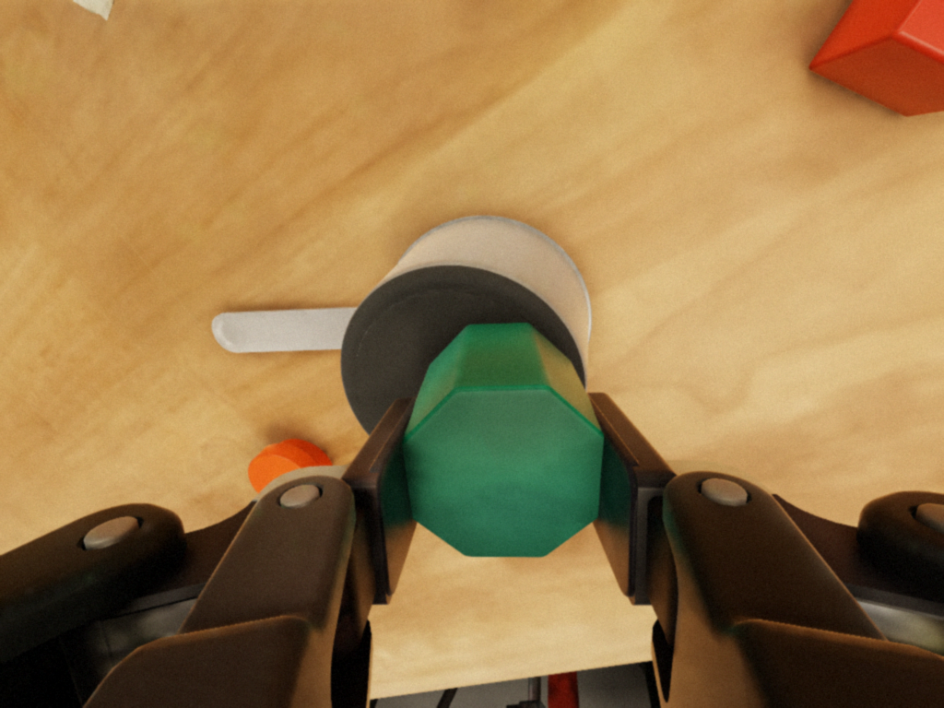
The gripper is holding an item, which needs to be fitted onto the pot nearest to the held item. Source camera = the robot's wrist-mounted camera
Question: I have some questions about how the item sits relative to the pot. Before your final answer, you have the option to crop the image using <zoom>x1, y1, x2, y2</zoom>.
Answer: <zoom>280, 70, 780, 570</zoom>
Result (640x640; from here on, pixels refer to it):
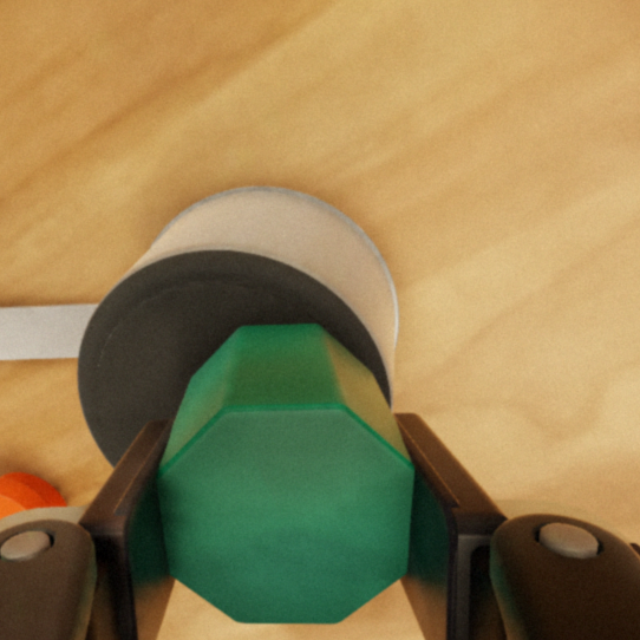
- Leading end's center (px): [280, 409]
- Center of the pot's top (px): [223, 415]
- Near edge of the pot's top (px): [261, 289]
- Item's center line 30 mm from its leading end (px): [284, 493]
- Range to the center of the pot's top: 11.5 cm
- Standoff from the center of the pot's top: 3.8 mm
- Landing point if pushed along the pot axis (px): [282, 400]
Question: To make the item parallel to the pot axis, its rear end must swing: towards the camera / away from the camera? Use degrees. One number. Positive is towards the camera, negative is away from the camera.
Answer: -6
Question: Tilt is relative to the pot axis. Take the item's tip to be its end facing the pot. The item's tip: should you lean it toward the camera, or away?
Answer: toward
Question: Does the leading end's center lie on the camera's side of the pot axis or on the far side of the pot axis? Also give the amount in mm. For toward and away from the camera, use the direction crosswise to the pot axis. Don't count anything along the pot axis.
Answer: Camera's side, 8.6 mm
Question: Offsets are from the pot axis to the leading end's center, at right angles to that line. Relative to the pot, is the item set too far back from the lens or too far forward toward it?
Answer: Too far forward toward the lens, 8.6 mm.
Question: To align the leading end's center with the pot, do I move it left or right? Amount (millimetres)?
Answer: Left, 11.4 mm
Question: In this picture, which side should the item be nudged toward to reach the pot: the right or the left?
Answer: It should be nudged toward the left.
